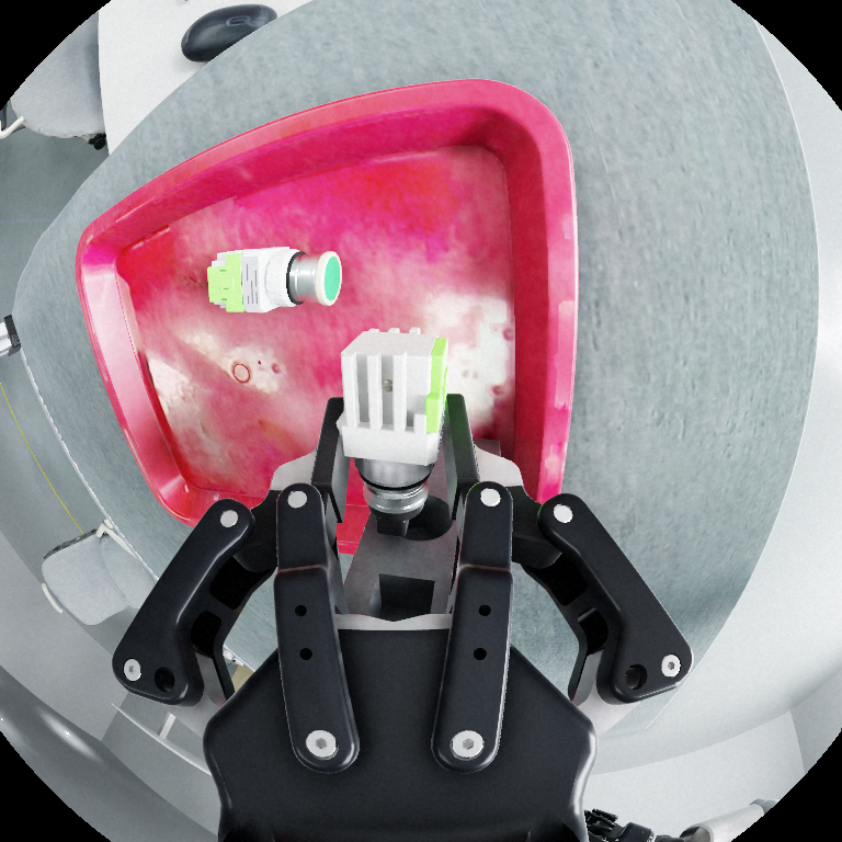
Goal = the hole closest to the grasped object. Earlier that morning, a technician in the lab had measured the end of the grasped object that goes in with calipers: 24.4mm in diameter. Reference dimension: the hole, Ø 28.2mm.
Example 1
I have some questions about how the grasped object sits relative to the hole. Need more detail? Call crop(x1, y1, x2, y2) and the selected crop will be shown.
crop(200, 230, 590, 620)
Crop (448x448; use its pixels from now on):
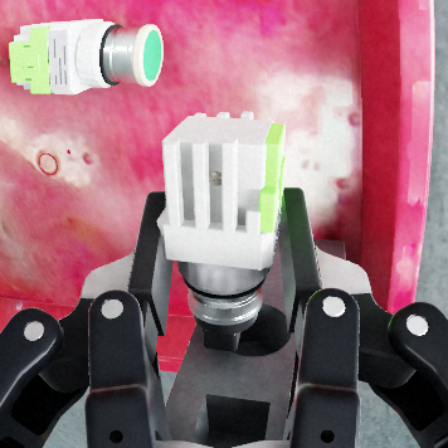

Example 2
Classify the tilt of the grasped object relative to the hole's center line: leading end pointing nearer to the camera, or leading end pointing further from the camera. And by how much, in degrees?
further, 1 degree

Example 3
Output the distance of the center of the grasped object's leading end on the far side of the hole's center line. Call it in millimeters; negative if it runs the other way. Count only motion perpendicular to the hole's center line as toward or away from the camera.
-4

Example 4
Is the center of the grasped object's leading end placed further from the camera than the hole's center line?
no
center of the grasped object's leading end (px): (225, 329)
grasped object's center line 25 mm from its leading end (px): (224, 272)
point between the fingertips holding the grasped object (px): (225, 208)
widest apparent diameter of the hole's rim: 79 px
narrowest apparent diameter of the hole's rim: 54 px
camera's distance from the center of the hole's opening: 14.9 cm
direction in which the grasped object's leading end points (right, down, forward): [-0.03, 0.87, 0.50]
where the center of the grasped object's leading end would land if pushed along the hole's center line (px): (225, 334)
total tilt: 1 degree
